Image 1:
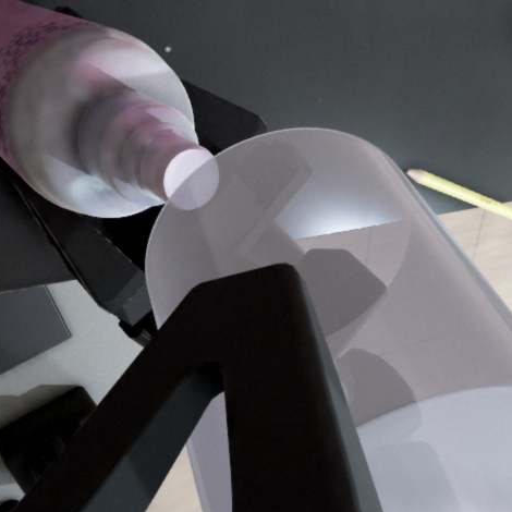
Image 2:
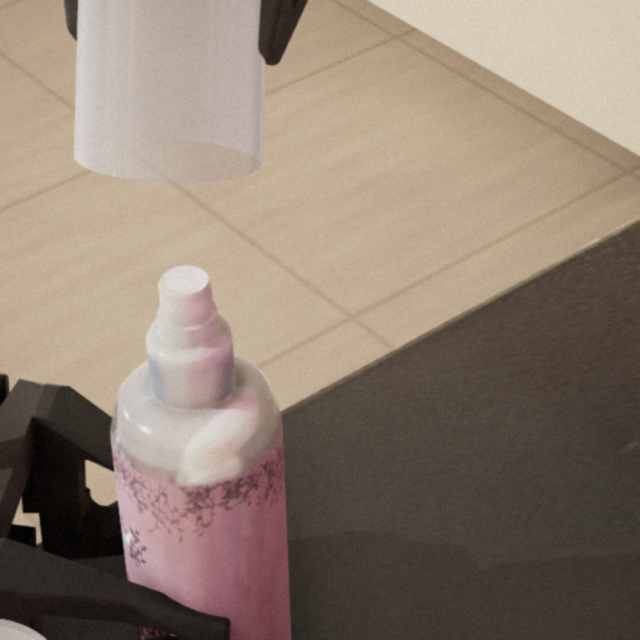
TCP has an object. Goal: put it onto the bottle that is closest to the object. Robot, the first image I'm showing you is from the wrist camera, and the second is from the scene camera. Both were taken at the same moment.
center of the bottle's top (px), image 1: (192, 179)
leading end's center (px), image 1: (286, 256)
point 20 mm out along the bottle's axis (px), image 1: (239, 207)
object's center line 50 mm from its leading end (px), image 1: (398, 486)
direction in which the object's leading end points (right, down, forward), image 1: [-0.31, -0.65, 0.69]
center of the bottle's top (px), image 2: (184, 280)
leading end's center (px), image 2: (168, 160)
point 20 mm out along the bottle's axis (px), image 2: (179, 222)
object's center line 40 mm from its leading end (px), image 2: (172, 11)
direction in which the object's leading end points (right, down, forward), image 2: [-0.05, 0.95, 0.31]
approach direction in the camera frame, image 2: [0.03, 0.78, 0.63]
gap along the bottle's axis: 38 mm
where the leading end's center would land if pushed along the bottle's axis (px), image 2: (179, 273)
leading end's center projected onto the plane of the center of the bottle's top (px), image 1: (188, 195)

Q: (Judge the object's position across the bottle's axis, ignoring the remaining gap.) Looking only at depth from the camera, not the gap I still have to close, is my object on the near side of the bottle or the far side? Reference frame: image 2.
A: It's on the far side.

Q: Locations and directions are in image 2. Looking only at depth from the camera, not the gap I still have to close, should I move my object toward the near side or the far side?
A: Toward the near side.

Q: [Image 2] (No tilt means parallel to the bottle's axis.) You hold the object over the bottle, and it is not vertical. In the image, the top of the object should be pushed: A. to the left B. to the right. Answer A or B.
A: A

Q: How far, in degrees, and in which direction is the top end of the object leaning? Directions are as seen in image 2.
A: 7° to the right

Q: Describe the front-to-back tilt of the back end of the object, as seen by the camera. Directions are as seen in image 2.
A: Leaning away from the camera

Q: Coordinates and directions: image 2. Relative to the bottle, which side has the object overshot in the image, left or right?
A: Left

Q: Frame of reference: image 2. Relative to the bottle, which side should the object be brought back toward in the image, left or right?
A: Right
